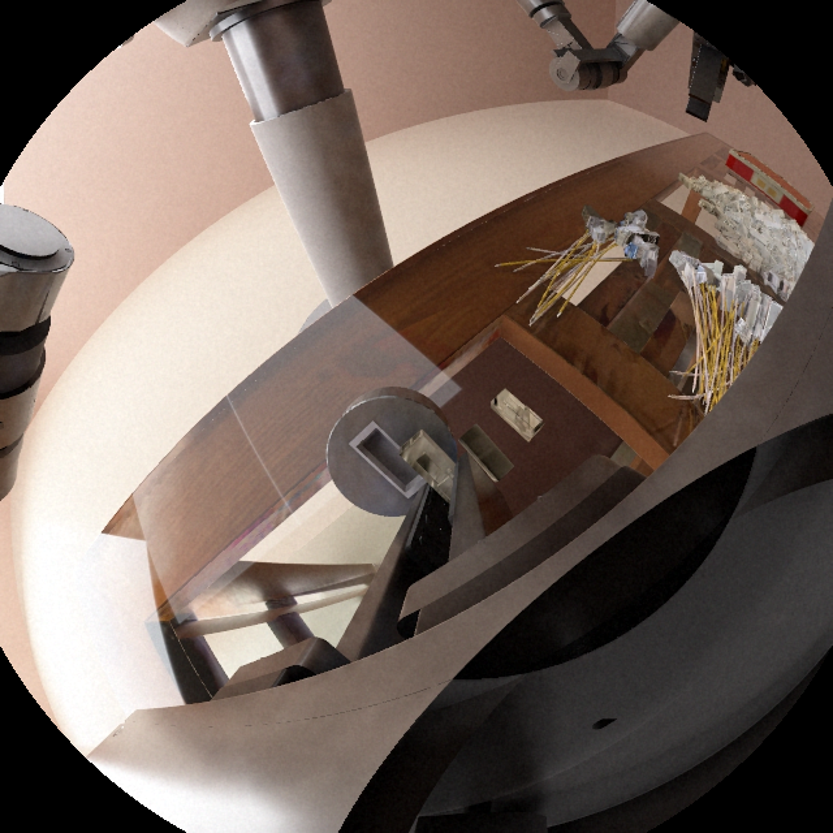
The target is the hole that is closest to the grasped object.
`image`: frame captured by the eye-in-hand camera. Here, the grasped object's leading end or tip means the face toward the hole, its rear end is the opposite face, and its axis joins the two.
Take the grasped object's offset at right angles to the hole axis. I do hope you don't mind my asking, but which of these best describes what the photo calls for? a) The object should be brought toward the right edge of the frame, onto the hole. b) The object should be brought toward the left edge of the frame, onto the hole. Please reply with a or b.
b
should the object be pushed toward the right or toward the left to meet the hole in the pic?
toward the left
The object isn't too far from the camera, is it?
No, it isn't.
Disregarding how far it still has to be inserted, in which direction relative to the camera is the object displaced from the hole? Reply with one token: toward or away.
toward
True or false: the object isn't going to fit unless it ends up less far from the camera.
False
